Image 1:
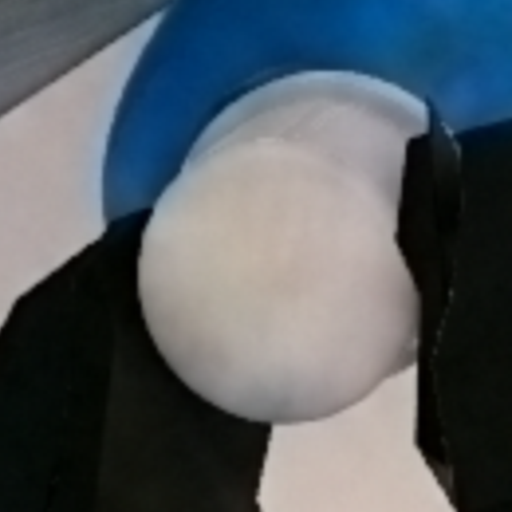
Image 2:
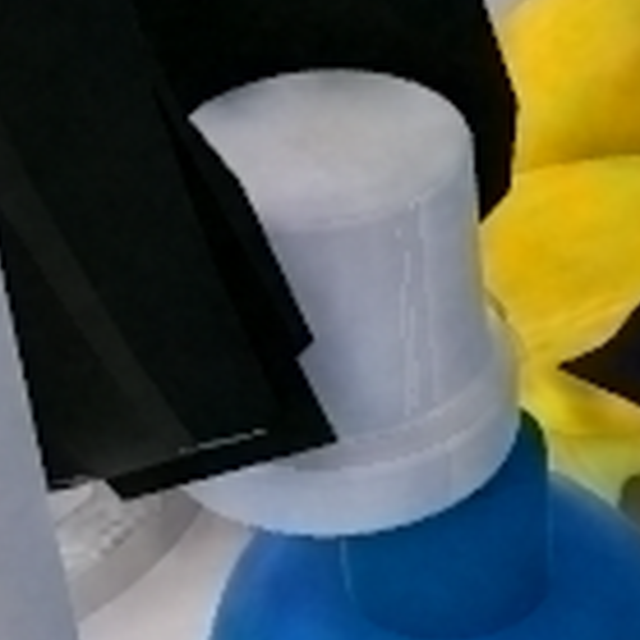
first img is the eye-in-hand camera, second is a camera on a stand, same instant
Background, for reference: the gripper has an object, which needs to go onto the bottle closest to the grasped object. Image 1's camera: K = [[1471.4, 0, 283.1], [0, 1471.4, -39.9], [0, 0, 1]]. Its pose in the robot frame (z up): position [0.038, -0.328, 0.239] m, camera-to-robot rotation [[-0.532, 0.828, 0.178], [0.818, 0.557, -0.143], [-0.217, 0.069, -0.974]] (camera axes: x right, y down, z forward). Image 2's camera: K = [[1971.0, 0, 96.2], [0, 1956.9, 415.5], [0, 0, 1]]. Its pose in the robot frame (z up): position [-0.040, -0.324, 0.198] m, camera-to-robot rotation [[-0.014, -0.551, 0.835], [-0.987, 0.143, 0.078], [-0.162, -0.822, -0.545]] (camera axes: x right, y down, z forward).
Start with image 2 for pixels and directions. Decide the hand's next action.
Swing the object's rear end 3° away from the camera, pivoting on its leading end. Shift the object 7.0 mm right. Then push it straight on.
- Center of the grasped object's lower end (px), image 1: (333, 220)
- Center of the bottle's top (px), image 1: (270, 171)
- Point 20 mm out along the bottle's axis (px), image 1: (209, 227)
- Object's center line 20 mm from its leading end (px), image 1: (283, 273)
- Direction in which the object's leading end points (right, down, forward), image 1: [0.21, -0.01, 0.98]
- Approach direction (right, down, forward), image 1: [0.22, -0.07, 0.97]
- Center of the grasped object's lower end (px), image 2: (336, 424)
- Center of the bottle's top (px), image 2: (436, 443)
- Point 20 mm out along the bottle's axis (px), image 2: (416, 201)
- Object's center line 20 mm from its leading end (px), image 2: (317, 183)
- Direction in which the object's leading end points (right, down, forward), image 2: [0.14, 0.80, 0.59]
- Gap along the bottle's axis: 3.4 mm
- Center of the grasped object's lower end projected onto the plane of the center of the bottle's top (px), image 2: (341, 462)
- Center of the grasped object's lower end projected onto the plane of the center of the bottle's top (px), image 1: (340, 211)
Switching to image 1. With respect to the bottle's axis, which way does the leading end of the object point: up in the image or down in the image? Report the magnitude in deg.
Down, 3°
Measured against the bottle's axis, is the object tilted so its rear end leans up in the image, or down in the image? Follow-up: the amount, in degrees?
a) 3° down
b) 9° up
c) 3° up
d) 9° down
c
